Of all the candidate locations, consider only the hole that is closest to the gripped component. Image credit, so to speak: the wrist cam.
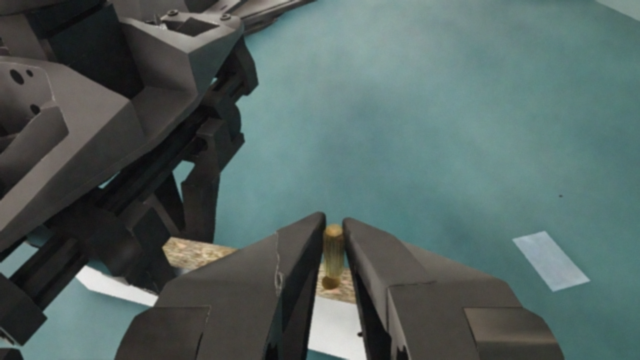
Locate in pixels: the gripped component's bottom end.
[333, 272]

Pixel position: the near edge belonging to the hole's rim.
[334, 289]

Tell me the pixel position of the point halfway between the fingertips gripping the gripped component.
[334, 225]

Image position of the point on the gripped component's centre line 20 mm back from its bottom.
[334, 238]

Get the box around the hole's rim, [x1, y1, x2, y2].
[321, 273, 340, 290]

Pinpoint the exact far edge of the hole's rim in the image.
[328, 274]

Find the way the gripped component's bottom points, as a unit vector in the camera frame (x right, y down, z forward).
[0.01, 0.74, 0.67]

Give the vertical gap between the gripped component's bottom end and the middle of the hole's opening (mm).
7.8 mm

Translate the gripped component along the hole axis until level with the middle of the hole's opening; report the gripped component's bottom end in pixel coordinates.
[338, 284]

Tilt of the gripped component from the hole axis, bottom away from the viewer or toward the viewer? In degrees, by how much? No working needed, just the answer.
Away, 5.6°

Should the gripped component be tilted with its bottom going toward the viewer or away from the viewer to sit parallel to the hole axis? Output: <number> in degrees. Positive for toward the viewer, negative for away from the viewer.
+5.6

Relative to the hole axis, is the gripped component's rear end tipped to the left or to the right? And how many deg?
Right, 13.9°

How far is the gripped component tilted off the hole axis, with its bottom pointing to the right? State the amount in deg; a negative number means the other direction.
-13.9

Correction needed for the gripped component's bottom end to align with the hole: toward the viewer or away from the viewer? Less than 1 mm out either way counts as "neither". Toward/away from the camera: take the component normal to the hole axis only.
Away

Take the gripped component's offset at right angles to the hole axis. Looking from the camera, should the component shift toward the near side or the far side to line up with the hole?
Far side
